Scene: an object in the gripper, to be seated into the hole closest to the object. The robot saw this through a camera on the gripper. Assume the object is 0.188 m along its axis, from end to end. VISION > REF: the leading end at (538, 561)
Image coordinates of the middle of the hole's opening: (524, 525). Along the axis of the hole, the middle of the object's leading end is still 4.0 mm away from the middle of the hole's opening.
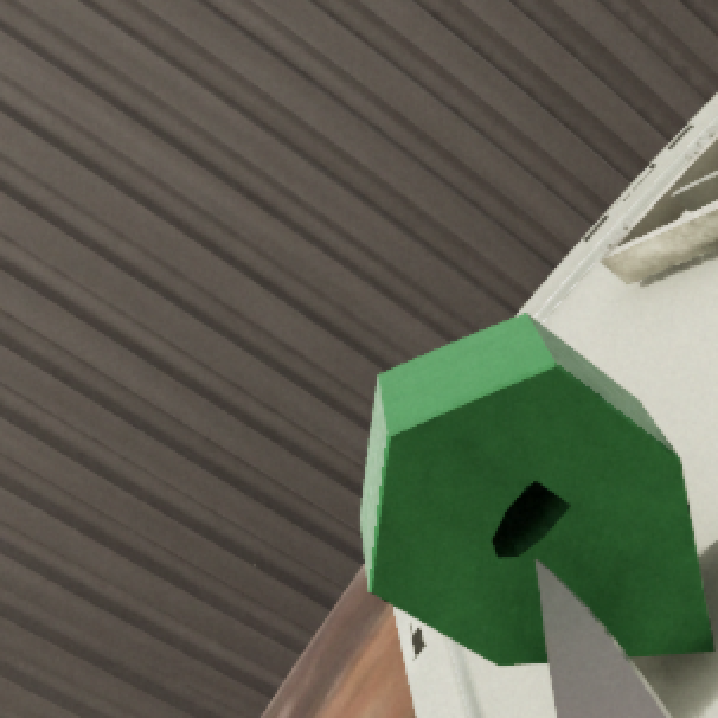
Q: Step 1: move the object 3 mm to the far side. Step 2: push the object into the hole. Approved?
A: Not yet. That move goes the wrong way. Shift the object 3 mm to the near side. Then slide it straight in.

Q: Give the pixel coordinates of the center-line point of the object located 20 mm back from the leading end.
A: (573, 651)

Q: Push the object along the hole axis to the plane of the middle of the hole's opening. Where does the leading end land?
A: (532, 545)
